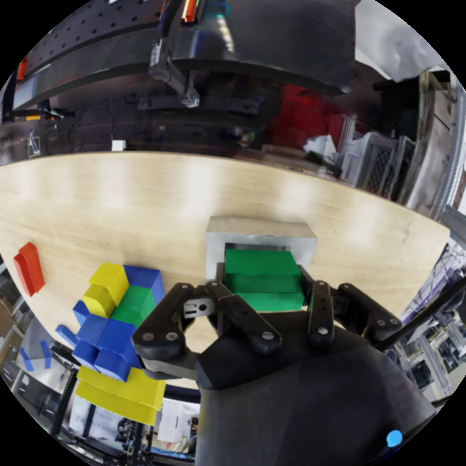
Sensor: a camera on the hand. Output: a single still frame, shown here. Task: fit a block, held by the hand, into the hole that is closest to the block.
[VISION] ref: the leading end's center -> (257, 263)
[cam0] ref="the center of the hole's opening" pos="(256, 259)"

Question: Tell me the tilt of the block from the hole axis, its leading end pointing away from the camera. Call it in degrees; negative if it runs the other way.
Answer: 3

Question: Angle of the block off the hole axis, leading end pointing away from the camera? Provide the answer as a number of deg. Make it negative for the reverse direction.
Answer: 3

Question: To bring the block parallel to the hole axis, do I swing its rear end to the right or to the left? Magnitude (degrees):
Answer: left, 1 deg

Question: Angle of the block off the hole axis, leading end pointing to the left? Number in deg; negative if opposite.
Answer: 1

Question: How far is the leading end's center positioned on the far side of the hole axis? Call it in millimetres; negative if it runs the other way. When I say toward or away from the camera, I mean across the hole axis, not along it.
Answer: 1.8

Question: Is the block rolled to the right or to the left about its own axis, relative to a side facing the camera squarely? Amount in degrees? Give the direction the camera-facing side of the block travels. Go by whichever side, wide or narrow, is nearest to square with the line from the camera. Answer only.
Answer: right, 15 deg

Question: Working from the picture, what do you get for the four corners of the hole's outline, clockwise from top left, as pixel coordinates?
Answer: (225, 242), (291, 246), (284, 273), (223, 270)

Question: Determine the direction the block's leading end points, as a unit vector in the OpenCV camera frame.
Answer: [0.01, -0.42, 0.91]

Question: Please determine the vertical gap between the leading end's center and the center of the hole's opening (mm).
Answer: 5.6 mm

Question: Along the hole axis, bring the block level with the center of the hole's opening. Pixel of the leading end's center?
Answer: (257, 260)

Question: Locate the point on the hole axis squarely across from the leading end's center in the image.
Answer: (257, 262)
